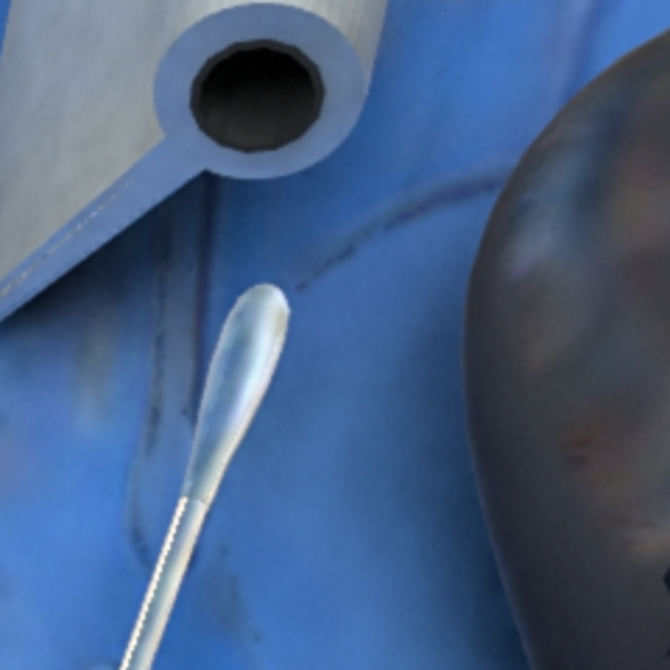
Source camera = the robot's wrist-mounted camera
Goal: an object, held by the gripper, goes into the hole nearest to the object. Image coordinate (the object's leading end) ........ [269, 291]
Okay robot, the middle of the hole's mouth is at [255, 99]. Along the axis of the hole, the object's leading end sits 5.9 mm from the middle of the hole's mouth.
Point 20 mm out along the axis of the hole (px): [185, 433]
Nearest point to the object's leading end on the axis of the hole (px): [234, 200]
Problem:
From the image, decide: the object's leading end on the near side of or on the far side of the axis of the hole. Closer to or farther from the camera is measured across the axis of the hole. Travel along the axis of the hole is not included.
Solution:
Far side
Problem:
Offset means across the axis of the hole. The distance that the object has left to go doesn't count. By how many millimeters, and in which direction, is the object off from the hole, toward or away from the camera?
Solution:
8.3 mm away from the camera
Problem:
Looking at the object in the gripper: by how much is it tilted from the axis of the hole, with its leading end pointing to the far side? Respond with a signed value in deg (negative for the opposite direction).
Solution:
0
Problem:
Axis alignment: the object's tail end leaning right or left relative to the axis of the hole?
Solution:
Left
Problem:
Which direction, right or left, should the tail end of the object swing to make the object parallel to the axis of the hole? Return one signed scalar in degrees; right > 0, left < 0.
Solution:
8
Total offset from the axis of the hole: 9.0 mm
